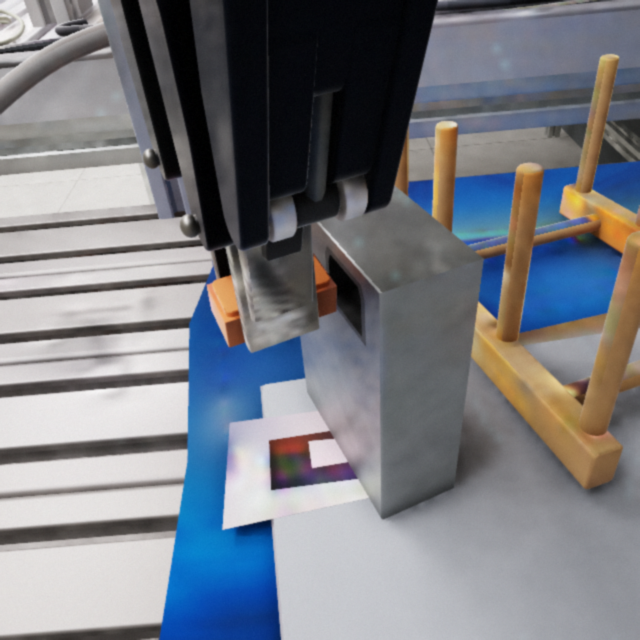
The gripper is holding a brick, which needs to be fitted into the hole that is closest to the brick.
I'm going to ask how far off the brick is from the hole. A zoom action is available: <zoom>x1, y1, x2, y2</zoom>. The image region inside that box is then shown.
<zoom>150, 150, 420, 420</zoom>
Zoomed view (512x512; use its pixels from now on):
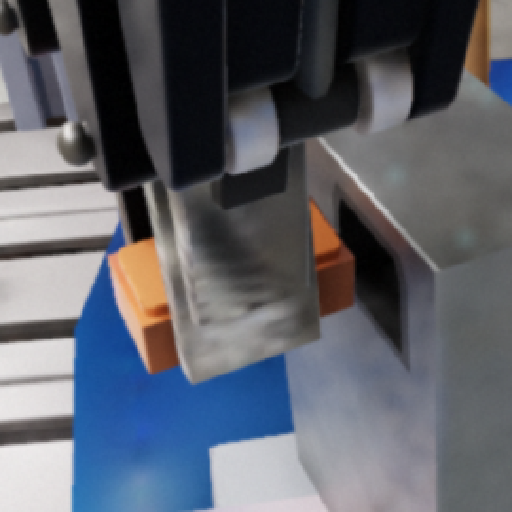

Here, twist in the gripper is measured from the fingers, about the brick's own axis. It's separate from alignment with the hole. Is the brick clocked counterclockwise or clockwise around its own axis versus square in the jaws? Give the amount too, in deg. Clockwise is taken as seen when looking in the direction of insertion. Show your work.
Across its leading end, its midline runs from (310, 213) to (355, 278)
Square in the fingers, that would run from (310, 218) to (355, 273)
So it's rolled about 7° clockwise
Final answer: Clockwise, 7°

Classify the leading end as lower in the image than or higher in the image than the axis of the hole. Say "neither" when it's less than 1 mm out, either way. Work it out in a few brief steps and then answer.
Leading end at (332, 244), hole at (369, 272)
Gap along the axis ≈ 4.1 mm
Pushed straight in, it lands at (356, 236)
Its miss has a component of 38.0 px up in the image
Scale that way ≈ 6.7 px/mm
Offset = 38.0 / 6.7 = 5.7 mm
Final answer: Higher

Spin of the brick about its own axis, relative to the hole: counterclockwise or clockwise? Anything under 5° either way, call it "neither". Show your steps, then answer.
Across its leading end, its midline runs from (310, 213) to (355, 278)
Matched to the hole, that would run from (310, 218) to (355, 272)
So it's rolled about 7° clockwise
Final answer: Clockwise

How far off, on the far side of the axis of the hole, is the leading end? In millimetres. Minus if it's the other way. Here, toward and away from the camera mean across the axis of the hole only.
+0.3

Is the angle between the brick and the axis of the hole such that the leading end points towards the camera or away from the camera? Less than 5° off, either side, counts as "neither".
neither
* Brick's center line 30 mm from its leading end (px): (139, 306)
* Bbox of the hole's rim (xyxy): [337, 192, 402, 355]
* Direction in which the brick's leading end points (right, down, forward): [0.91, -0.31, 0.29]
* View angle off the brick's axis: 72°
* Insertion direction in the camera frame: [0.91, -0.31, 0.27]
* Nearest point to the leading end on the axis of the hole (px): (344, 280)
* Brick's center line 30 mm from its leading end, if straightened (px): (138, 306)
